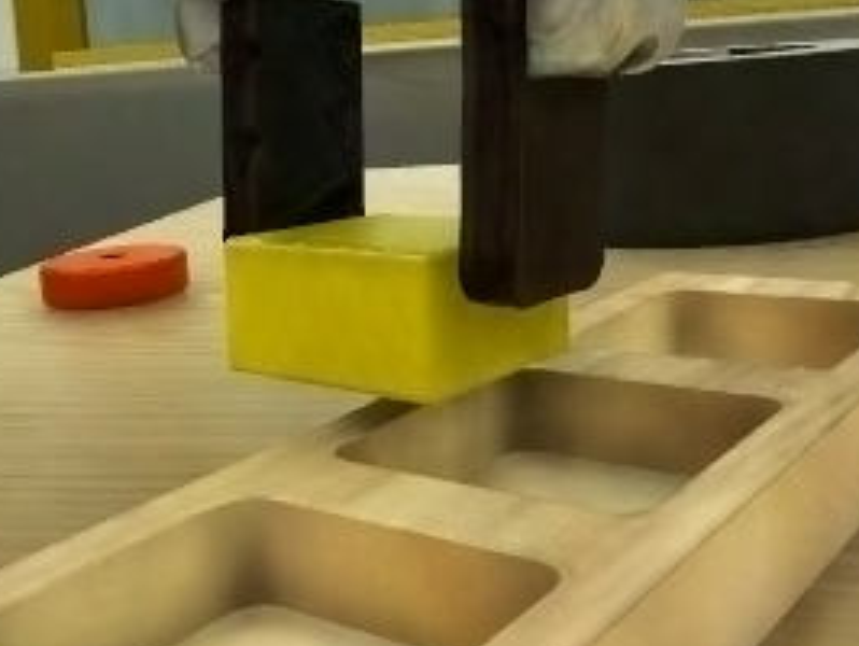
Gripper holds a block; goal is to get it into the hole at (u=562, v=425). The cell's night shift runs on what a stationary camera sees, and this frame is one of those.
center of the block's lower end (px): (401, 362)
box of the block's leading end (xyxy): [223, 327, 573, 408]
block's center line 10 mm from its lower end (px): (399, 283)
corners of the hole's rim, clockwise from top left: (319, 454), (509, 364), (795, 398), (641, 517)
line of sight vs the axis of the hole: 72°
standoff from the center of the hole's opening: 0.49 cm
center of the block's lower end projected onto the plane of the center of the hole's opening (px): (404, 400)

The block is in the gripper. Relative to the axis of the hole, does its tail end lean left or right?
right

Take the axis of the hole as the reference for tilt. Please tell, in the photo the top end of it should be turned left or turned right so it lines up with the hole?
left

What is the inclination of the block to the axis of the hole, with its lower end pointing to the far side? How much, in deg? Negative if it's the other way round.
-2

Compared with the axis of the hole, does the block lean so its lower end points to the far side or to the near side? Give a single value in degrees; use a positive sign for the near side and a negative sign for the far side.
+2

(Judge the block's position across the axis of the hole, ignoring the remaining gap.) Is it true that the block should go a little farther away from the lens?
No

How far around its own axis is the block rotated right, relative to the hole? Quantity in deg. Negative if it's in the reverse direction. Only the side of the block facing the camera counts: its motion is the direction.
0
